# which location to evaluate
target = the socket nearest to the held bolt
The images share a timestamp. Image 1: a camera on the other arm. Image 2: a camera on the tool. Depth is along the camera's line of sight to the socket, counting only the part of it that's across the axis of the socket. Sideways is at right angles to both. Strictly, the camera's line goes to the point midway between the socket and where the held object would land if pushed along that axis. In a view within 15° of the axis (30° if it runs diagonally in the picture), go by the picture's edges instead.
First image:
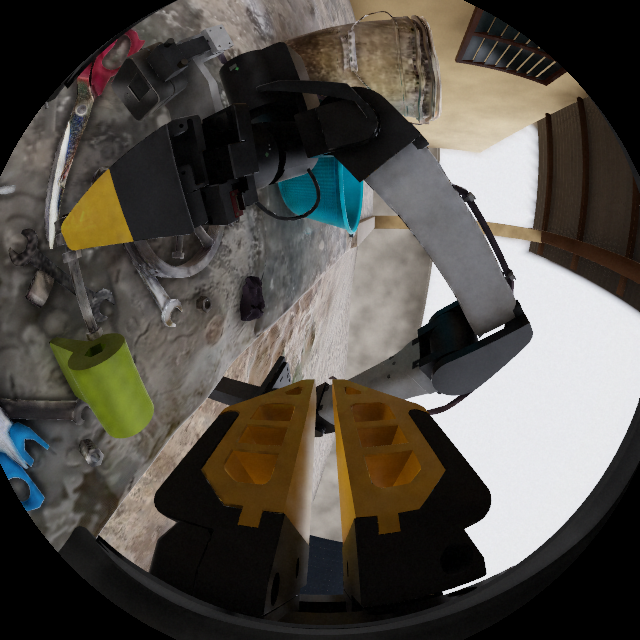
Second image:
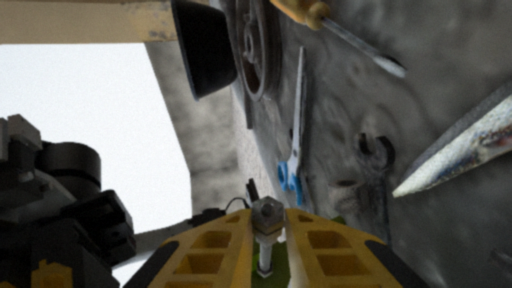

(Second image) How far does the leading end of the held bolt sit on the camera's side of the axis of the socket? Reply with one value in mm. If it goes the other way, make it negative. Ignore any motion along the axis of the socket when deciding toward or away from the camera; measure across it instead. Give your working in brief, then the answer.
The second image: leading end at [264, 267], socket at [260, 265]
The first image: leading end at [95, 336], socket at [95, 349]
Let g be the gap along the axis, d the offset away from the second image's camera, and s the offset to the right in the second image
s ≈ 3.1 mm
In the second image it looks -1.4 mm out along the axis: 0.29 g + 0.96 d - 0.03 s = -1.4
In the first image it looks 6.8 mm out along the axis: 0.93 g + 0.01 d + 0.36 s = 6.8
Solving: g = 6.1 mm, d = -3.2 mm
=> +3.2
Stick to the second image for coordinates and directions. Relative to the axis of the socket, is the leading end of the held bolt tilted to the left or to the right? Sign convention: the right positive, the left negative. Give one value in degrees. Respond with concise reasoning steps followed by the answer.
Leading end at [264, 267]
50 mm back along its center line: [266, 230]
If it were straight, that would be at [266, 232]
The difference has a component of 0.0 px to the left
At about 2.18 px/mm, that's 0.0 / 2.18 = 0.0 mm
Its tail end leans asin(0.0 / 50) = 0° that way
=> 0
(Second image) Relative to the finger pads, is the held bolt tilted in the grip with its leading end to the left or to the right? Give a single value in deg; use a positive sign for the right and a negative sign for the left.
-3
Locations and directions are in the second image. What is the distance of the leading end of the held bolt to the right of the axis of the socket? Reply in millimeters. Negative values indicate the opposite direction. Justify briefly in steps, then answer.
Leading end at [264, 267], socket at [260, 265]
Gap along the axis ≈ 6.1 mm
Pushed straight in, it lands at [264, 271]
Its miss has a component of 4.8 px to the right
Scale that way ≈ 1.56 px/mm
Offset = 4.8 / 1.56 = 3.1 mm
=> +3.1
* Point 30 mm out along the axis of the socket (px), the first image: [78, 299]
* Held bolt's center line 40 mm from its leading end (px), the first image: [74, 268]
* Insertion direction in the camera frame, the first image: [-0.01, 0.90, 0.43]
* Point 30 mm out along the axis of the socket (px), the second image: [260, 247]
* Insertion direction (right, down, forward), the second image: [0.01, 0.72, 0.69]
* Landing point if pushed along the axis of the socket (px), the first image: [99, 345]
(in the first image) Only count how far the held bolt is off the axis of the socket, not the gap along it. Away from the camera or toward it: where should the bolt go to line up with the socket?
Toward it
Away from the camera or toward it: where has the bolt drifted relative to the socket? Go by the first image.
Away from it
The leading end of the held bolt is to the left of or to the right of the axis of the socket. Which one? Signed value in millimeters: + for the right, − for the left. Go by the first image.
+3.3
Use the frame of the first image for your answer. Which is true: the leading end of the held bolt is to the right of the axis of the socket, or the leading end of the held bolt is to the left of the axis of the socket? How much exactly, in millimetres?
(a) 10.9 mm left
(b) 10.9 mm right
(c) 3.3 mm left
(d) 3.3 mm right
d
